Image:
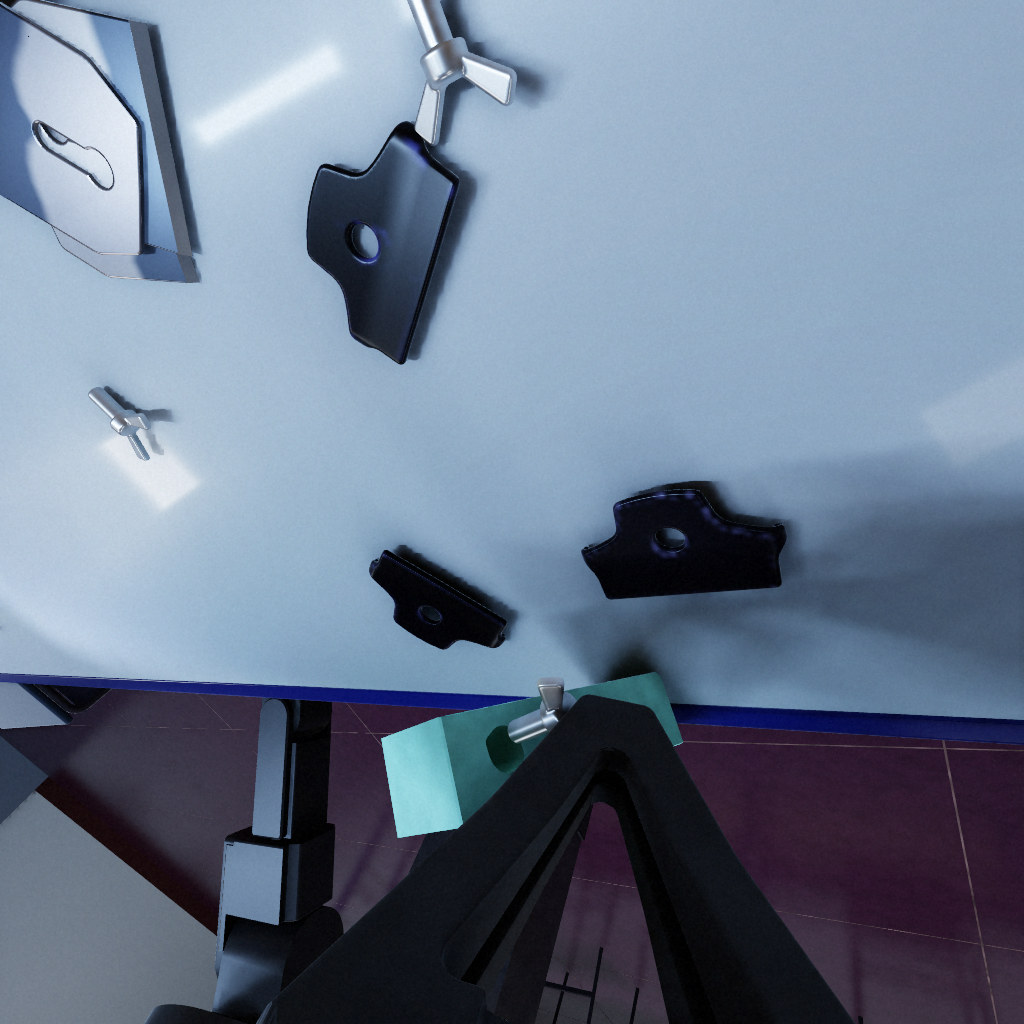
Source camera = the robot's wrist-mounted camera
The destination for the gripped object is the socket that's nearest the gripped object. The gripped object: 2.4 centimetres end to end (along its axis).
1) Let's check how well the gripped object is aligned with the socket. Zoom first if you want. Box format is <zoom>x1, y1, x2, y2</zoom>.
<zoom>440, 640, 640, 840</zoom>
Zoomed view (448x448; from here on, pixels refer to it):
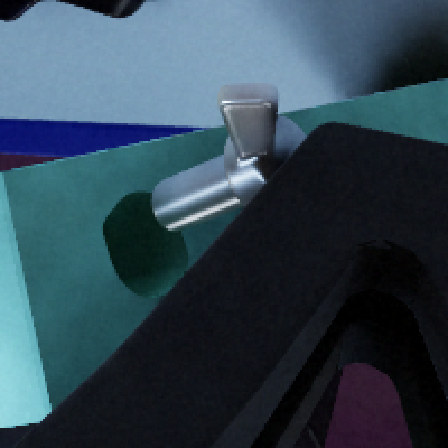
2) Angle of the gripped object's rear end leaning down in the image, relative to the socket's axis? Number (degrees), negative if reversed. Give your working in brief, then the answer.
Leading end at (166, 207)
20 mm back along its center line: (317, 145)
If it were straight, that would be at (315, 162)
The difference has a component of 16.4 px up in the image
At about 12.1 px/mm, that's 16.4 / 12.1 = 1.4 mm
Its rear end leans asin(1.4 / 20) = 4° that way, so its leading end points down in the image
Answer: -4
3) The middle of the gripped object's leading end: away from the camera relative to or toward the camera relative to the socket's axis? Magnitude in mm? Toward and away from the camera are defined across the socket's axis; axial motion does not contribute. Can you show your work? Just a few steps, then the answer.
Leading end at (166, 207), socket at (146, 243)
Gap along the axis ≈ 4.7 mm
Pushed straight in, it lands at (136, 216)
Its miss has a component of 3.6 px toward the camera
Scale that way ≈ 7.68 px/mm
Offset = 3.6 / 7.68 = 0.5 mm
Answer: Toward, 0.5 mm
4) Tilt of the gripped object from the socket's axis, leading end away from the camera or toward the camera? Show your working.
If it were straight, the gripped object would be seen about 42° from end-on
It's seen about 45° from end-on
Its rear end leans 45 - 42 = 3° away from the camera, so its leading end points toward the camera
Answer: Toward
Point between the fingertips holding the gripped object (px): (389, 169)
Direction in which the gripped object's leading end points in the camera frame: [-0.66, 0.49, 0.57]
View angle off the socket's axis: 41°
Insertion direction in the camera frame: [-0.65, 0.43, 0.63]
